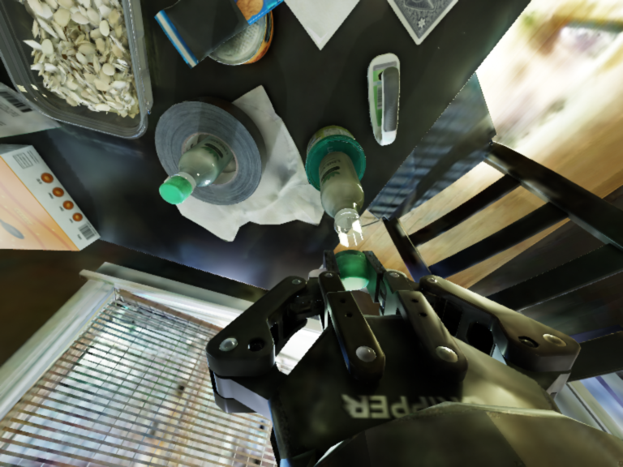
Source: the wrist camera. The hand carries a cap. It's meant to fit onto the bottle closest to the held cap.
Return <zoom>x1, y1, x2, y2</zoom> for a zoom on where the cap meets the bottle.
<zoom>300, 190, 400, 290</zoom>
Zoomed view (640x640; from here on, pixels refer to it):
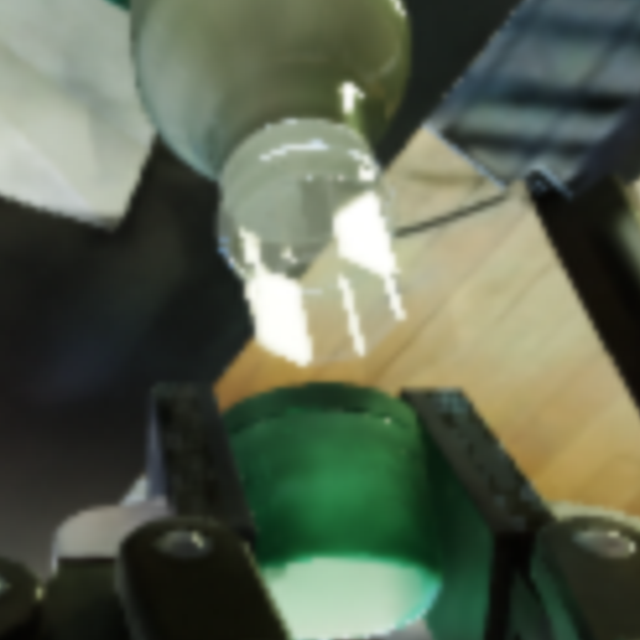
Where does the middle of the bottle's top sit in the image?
(326, 308)
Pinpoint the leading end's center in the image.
(310, 437)
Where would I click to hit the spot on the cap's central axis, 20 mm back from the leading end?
(329, 595)
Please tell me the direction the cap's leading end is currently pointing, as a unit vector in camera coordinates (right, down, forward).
[0.00, -0.80, 0.60]
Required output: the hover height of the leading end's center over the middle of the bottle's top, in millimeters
25.2 mm
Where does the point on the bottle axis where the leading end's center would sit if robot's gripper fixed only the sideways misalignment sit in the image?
(355, 443)
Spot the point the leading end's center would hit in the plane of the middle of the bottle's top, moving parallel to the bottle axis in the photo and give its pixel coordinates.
(285, 302)
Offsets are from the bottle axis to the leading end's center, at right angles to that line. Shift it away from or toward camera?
Away
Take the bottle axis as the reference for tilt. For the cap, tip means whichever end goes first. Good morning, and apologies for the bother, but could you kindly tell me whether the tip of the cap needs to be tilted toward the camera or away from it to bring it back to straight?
Away
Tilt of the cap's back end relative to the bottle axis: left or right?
Left
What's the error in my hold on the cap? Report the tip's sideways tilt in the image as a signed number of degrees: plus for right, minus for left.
3°
